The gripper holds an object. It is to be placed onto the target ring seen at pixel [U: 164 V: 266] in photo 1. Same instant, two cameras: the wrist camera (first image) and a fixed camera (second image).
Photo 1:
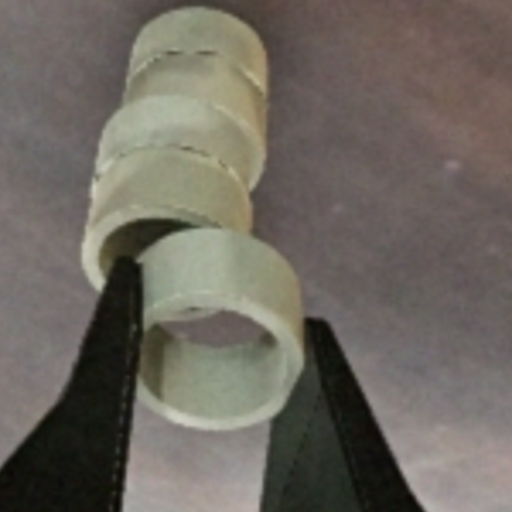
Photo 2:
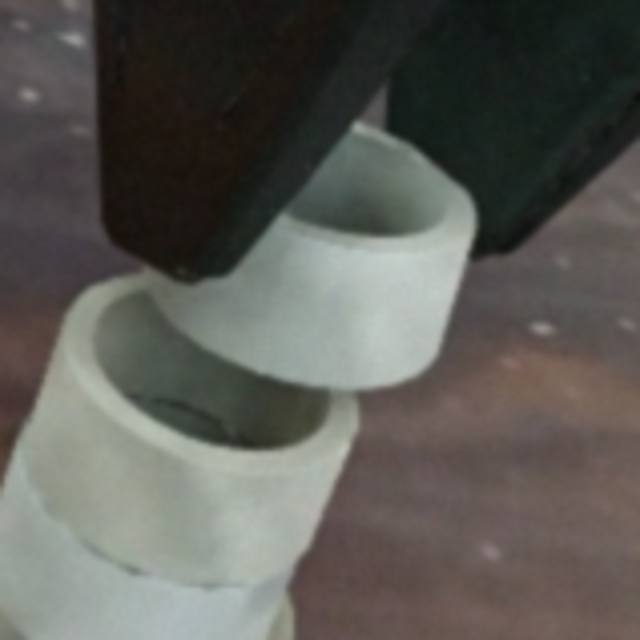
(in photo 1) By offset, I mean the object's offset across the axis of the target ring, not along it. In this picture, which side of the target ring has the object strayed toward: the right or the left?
It has strayed toward the right.
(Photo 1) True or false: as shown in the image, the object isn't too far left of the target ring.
True
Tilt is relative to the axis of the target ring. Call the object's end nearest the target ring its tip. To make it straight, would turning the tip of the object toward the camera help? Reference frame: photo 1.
Yes
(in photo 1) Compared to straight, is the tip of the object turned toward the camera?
No
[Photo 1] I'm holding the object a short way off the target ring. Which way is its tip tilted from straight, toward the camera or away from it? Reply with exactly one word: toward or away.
away
